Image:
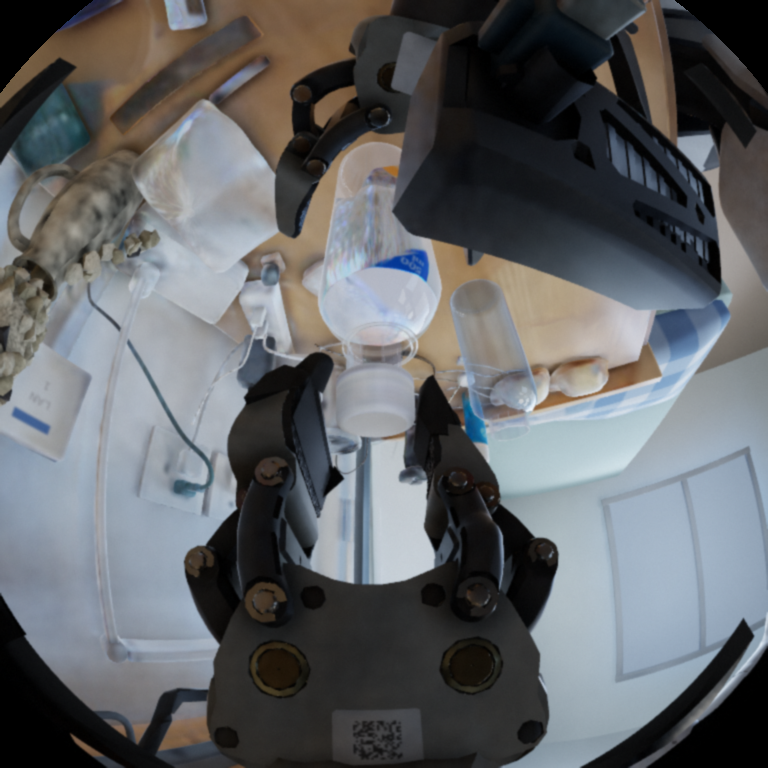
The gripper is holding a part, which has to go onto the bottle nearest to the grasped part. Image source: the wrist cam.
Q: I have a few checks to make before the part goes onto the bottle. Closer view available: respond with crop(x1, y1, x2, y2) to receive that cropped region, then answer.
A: crop(300, 320, 450, 470)
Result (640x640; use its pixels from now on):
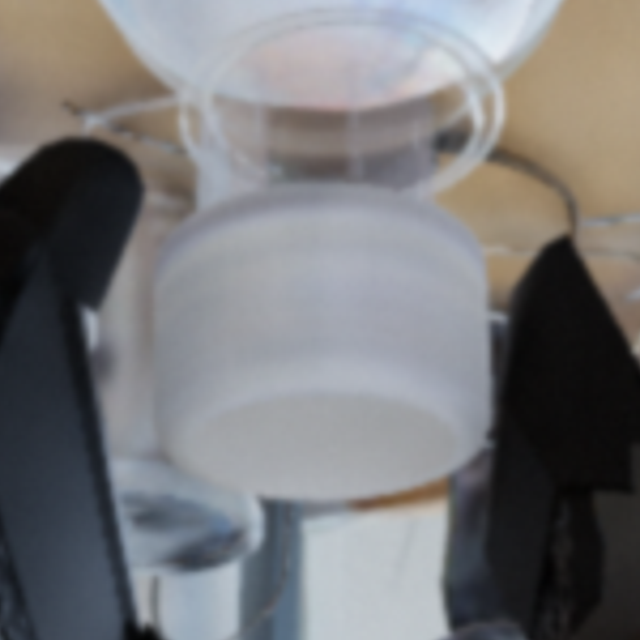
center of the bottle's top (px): (319, 243)
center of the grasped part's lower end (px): (320, 270)
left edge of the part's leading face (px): (155, 272)
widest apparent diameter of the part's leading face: 331 px
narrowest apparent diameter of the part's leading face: 163 px
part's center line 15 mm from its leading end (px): (322, 423)
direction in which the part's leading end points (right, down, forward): [-0.03, -0.87, 0.49]
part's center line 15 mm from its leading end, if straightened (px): (322, 421)
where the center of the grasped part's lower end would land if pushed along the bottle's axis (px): (319, 202)
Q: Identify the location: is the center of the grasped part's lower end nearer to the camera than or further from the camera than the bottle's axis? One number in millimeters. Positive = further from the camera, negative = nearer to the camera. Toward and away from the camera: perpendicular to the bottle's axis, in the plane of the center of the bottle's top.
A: -7.1
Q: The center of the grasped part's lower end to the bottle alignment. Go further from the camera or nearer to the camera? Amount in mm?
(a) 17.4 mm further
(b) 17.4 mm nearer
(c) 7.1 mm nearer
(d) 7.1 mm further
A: d
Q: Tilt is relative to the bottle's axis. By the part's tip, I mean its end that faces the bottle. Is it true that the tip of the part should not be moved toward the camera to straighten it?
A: Yes
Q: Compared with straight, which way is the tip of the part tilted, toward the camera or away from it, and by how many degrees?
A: Toward the camera, 2°
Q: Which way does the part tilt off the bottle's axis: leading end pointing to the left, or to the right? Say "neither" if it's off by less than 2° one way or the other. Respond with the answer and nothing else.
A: neither
